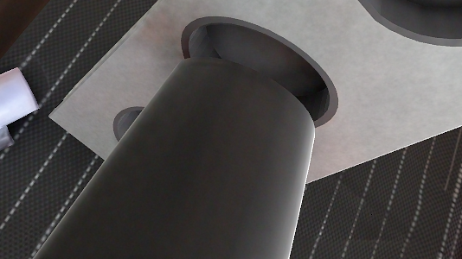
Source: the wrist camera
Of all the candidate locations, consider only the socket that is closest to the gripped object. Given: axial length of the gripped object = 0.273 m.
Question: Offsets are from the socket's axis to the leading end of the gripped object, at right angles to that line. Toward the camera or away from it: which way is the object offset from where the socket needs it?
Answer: Away

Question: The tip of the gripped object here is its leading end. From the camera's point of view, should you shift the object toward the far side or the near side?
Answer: The near side
